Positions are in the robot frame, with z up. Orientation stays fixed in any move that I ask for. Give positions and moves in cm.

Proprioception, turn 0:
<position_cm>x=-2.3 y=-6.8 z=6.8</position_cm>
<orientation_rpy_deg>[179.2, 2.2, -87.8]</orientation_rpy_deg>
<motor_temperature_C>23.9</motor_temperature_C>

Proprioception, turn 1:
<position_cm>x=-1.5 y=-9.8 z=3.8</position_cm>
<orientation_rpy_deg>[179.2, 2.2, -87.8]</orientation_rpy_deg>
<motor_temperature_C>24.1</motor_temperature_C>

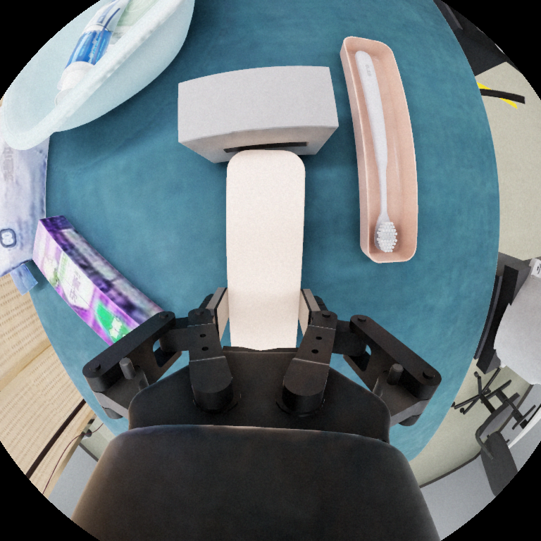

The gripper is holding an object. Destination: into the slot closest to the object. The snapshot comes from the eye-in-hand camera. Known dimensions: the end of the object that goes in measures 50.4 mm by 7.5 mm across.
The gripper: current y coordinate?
-9.8 cm

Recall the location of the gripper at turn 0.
x=-2.3 y=-6.8 z=6.8

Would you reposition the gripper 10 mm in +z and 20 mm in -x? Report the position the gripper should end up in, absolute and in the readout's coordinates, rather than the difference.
x=-3.5 y=-9.8 z=4.8
